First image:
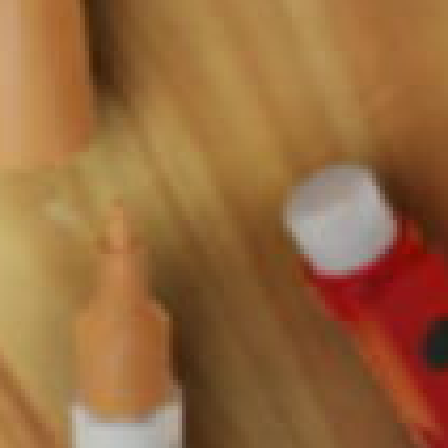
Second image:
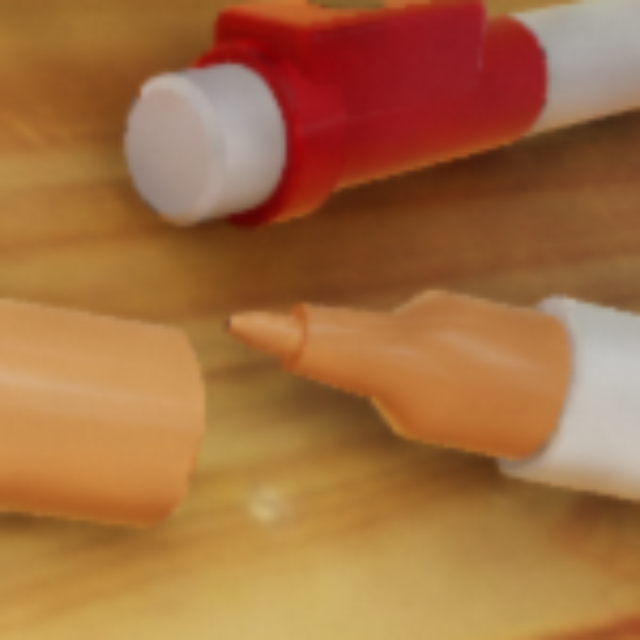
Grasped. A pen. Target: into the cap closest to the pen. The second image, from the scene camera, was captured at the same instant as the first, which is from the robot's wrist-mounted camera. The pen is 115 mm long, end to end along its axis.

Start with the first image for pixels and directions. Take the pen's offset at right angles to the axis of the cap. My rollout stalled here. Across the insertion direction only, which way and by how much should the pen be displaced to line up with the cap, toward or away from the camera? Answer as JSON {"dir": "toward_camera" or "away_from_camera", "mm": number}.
{"dir": "away_from_camera", "mm": 4}
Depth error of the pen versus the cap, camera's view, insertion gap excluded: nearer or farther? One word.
nearer
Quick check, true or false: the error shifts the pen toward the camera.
True
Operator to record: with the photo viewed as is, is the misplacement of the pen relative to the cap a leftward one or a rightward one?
Rightward
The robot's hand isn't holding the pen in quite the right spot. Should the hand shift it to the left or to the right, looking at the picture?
It should shift it to the left.
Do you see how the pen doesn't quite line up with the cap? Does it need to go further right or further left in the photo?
It needs to go further left.
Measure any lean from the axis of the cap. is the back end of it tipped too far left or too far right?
left
